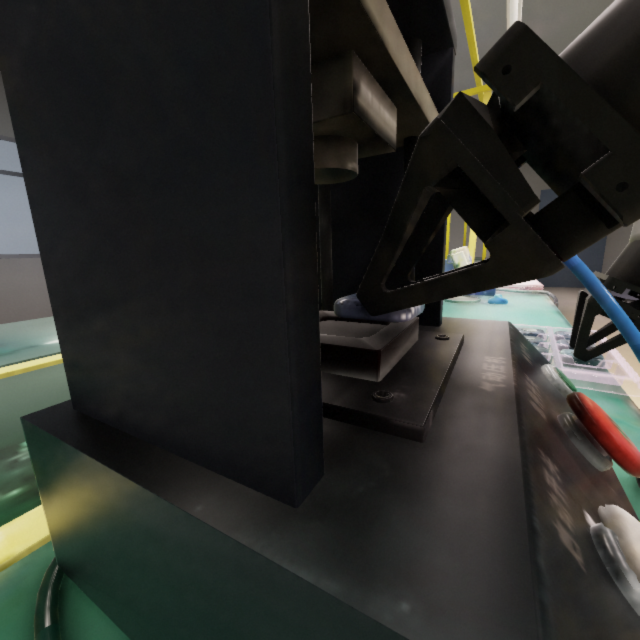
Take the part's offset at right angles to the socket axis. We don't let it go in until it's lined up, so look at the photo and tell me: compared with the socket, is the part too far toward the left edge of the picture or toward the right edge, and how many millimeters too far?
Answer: Toward the right edge, 21.9 mm

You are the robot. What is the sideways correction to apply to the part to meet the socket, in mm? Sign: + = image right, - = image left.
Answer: -21.9 mm

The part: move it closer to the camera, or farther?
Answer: Farther

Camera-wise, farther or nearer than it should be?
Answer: Nearer
